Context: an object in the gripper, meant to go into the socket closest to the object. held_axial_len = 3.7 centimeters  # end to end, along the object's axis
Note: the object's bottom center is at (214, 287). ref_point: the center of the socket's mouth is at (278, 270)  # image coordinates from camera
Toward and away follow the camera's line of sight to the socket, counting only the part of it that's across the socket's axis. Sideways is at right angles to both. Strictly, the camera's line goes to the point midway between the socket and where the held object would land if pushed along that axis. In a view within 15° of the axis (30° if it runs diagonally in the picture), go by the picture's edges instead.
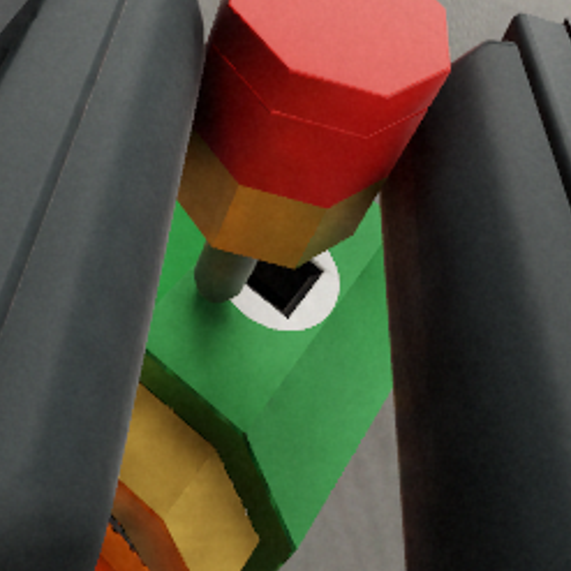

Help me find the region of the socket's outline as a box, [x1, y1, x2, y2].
[234, 230, 321, 313]
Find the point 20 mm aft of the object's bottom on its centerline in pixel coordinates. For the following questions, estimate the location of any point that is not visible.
(273, 156)
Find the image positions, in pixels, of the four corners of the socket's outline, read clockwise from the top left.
(270, 230), (321, 270), (287, 313), (234, 270)
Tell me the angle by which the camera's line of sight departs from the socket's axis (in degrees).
38
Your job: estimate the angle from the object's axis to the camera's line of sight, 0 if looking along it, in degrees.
34
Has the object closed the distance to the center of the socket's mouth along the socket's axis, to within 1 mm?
Yes
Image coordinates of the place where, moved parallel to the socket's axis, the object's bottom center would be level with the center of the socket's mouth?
(212, 291)
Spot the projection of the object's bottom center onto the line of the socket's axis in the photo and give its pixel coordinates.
(280, 266)
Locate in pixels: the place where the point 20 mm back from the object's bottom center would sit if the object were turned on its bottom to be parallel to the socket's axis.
(279, 156)
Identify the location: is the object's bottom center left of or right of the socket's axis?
Left
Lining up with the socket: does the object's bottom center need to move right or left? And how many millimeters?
4.7 mm right
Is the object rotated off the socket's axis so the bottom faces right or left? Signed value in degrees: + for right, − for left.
1
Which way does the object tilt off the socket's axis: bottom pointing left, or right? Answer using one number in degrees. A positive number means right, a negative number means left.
1
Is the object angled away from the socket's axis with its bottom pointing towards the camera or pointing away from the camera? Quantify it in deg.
1° away
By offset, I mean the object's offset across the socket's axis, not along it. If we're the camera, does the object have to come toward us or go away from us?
away from us
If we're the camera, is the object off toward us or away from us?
toward us
